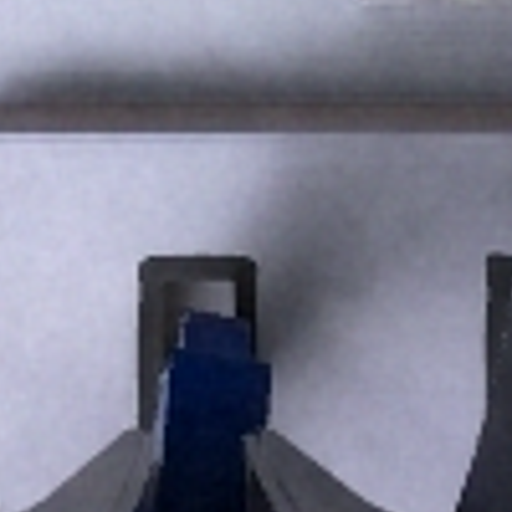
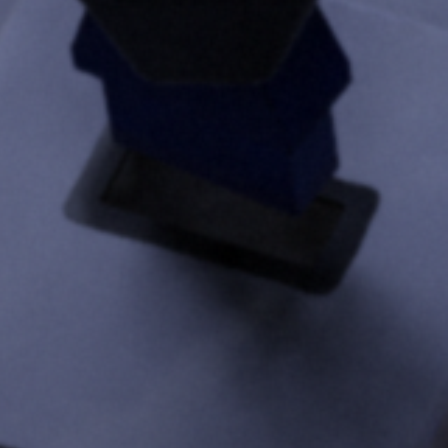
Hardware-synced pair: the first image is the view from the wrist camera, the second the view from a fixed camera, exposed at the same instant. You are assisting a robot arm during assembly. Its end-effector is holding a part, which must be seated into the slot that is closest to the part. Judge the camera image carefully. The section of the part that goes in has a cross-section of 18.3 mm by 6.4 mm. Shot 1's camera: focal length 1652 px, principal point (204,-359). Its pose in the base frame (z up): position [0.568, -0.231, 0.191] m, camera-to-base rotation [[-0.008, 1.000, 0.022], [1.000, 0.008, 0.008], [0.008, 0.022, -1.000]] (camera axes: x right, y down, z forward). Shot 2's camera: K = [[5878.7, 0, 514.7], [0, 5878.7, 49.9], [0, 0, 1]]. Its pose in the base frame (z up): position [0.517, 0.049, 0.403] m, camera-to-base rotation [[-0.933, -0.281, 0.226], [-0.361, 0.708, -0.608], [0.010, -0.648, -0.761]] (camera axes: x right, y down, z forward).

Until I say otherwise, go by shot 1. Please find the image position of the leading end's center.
(200,401)
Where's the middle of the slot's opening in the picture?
(197,373)
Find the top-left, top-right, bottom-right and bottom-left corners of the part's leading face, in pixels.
(185,308), (250,320), (215,492), (151,481)
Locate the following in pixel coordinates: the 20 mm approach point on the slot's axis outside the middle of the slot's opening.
(198,476)
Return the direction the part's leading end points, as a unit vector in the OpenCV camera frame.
[0.00, -0.12, 0.99]
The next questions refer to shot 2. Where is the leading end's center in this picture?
(225,153)
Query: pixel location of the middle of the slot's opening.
(222,203)
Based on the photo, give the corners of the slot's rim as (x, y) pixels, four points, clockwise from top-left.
(133,137), (347,204), (313,270), (96,202)
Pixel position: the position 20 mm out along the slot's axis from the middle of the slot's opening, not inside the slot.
(215,46)
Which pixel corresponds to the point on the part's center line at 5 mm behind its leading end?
(219,112)
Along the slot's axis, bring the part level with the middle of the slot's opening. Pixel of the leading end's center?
(228,208)
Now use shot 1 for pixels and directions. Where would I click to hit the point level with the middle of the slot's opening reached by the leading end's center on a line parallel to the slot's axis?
(200,367)
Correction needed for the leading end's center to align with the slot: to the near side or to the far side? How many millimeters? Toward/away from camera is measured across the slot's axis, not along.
0.6 mm to the far side
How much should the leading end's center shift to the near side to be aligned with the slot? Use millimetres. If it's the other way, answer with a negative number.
-0.6
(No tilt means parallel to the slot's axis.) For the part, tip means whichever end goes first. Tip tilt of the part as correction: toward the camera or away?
As correction, the tip should be tilted 5.4° away from the camera.
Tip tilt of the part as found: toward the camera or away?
As found, the tip is tilted 5.4° toward the camera.
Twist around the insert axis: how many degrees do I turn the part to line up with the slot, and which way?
10.1°, counterclockwise
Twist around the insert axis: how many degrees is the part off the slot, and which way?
10.1°, clockwise
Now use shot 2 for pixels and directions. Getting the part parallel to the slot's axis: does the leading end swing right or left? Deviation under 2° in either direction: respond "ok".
Left
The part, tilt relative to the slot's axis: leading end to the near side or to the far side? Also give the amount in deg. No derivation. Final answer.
2.9° to the near side
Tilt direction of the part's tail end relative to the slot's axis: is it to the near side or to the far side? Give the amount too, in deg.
2.9° to the far side
